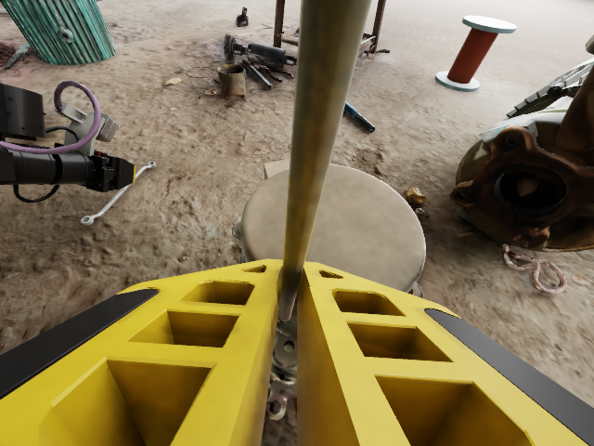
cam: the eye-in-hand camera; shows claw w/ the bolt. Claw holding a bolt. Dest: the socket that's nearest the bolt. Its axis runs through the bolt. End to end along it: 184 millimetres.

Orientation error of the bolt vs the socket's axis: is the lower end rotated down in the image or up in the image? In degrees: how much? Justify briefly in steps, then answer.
Lower end at x=284, y=319
50 mm back along its center line: x=289, y=286
If it were straight, that would be at x=288, y=274
The difference has a component of 11.8 px down in the image
At about 2.9 px/mm, that's 11.8 / 2.9 = 4.1 mm
Its rear end leans asin(4.1 / 50) = 5° that way, so its lower end points up in the image
Final answer: up, 5°

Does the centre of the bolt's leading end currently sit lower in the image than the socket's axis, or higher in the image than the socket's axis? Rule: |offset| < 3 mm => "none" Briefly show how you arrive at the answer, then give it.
Lower end at x=284, y=319, socket at x=289, y=346
Gap along the axis ≈ 21.9 mm
Pushed straight in, it lands at x=283, y=330
Its miss has a component of 15.6 px up in the image
Scale that way ≈ 1.95 px/mm
Offset = 15.6 / 1.95 = 8.0 mm
Final answer: higher
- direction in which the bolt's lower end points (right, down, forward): [-0.08, 0.55, 0.83]
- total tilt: 5°
